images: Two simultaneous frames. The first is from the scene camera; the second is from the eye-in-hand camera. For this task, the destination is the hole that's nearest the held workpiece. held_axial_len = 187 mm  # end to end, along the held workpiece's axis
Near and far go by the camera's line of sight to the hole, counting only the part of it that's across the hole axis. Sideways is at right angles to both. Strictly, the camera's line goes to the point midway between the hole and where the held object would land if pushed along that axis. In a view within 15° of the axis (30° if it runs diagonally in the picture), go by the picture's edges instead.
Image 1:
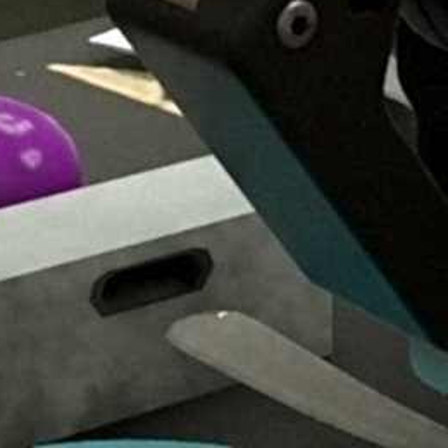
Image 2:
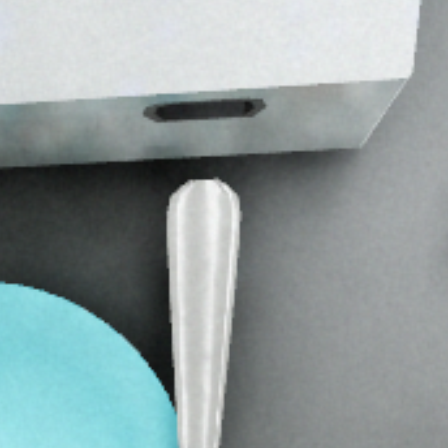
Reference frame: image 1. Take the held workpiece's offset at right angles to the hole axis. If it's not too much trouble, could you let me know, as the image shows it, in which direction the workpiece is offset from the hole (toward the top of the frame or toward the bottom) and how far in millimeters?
Toward the bottom of the frame, 2.6 mm

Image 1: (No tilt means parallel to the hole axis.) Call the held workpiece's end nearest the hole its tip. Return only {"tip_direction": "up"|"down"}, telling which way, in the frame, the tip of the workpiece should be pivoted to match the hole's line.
{"tip_direction": "down"}

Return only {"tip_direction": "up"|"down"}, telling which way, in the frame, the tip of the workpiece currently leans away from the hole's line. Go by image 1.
{"tip_direction": "up"}

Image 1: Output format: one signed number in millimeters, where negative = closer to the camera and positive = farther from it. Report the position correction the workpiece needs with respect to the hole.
-1.9

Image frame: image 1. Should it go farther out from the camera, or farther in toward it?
Farther in toward the camera, 1.9 mm.

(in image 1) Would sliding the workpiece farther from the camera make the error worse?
Yes
